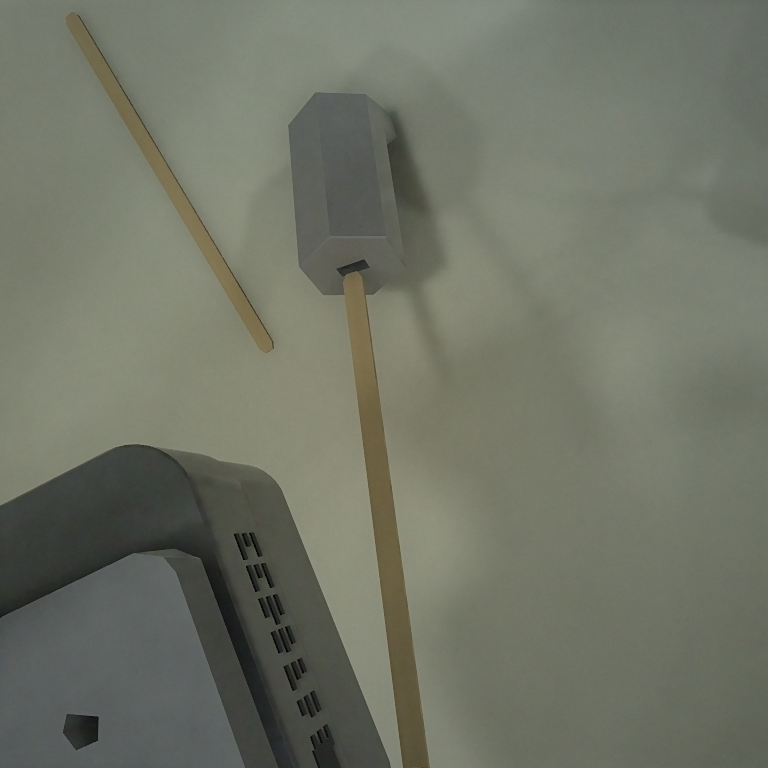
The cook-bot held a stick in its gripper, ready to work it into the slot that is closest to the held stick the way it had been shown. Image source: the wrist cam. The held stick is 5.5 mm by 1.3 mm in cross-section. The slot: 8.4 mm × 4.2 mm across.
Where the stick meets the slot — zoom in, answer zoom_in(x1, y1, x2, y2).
zoom_in(270, 210, 430, 370)
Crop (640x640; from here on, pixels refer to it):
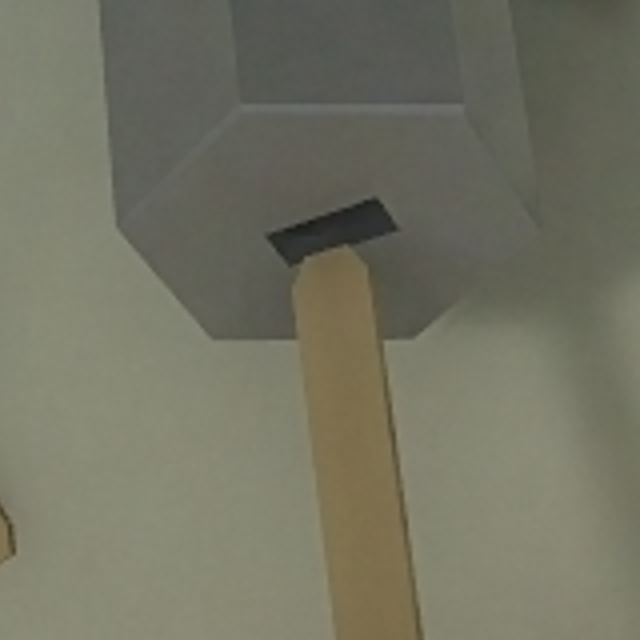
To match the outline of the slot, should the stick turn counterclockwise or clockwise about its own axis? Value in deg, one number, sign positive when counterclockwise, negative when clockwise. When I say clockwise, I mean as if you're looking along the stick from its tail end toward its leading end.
2
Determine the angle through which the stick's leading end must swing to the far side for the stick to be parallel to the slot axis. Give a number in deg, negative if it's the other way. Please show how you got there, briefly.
If it were straight, the stick would be seen about 53° from end-on
It's seen about 58° from end-on
Its tail end leans 58 - 53 = 5° to the far side, so its leading end points to the near side
Answer: 5
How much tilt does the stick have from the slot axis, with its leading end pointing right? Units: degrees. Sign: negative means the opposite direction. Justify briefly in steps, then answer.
Leading end at (329, 255)
20 mm back along its center line: (363, 514)
If it were straight, that would be at (358, 502)
The difference has a component of 3.7 px right
At about 15.33 px/mm, that's 3.7 / 15.33 = 0.2 mm
Its tail end leans asin(0.2 / 20) = 1° that way, so its leading end points left
Answer: -1
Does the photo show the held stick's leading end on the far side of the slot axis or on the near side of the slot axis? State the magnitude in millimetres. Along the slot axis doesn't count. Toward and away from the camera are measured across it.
0.4 mm to the far side
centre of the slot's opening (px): (332, 232)
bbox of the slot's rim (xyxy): [264, 196, 400, 267]
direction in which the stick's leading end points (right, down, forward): [-0.13, -0.90, 0.41]
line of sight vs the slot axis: 53 degrees
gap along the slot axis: 1.6 mm
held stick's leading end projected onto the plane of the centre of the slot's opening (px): (327, 237)
